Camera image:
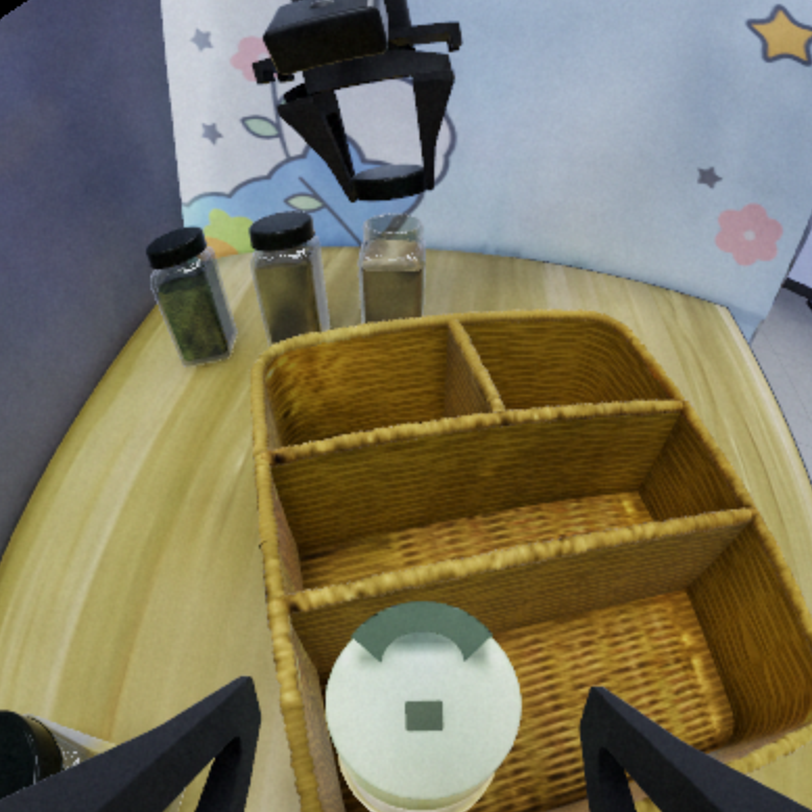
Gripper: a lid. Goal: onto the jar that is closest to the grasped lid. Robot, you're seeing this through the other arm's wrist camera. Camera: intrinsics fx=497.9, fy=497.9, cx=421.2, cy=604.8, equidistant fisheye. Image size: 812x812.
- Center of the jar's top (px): [392, 222]
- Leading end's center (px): [390, 191]
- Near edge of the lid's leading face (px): [390, 200]
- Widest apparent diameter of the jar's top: 61 px
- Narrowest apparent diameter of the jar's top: 20 px
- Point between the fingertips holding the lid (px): [392, 194]
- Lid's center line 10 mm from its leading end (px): [388, 176]
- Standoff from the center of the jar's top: 24.8 mm
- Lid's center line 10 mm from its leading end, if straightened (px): [390, 176]
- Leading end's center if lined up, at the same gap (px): [392, 188]
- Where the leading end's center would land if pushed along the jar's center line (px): [391, 226]
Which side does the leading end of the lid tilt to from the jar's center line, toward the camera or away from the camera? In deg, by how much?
Toward, 4°
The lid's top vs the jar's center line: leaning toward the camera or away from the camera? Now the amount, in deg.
Away, 4°
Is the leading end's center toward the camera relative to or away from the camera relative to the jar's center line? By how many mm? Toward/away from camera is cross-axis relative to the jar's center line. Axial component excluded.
Unclear from this view: somewhere between 9.0 mm toward and 8.0 mm away. A closer look or another angle would help.
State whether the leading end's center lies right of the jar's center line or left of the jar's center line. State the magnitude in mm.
Left, 0.7 mm
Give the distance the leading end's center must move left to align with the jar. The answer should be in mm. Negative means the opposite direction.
-0.7
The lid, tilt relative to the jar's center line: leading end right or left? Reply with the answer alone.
Right
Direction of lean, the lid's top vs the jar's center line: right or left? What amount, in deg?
Left, 7°
